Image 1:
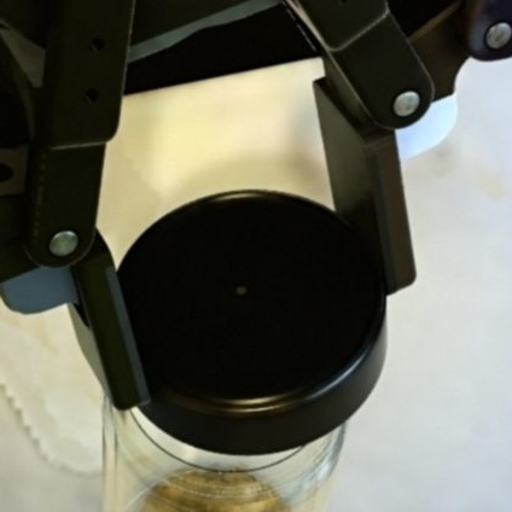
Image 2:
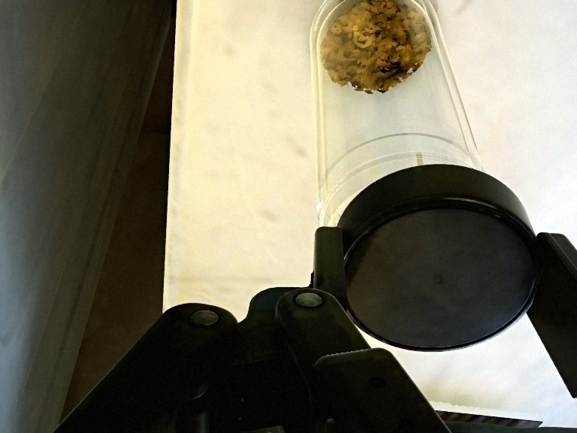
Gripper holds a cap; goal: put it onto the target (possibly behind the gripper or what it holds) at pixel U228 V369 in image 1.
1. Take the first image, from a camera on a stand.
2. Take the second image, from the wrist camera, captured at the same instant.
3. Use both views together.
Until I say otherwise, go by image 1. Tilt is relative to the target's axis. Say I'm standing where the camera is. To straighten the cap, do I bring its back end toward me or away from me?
Toward
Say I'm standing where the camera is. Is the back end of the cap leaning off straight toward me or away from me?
Away
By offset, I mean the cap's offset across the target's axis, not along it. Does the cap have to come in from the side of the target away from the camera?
Yes
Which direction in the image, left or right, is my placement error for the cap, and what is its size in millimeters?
Right, 3.9 mm
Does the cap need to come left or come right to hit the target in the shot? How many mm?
Left, 3.9 mm
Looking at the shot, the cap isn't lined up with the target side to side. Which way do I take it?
Left
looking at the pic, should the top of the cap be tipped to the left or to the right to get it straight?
right
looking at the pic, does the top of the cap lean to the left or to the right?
left
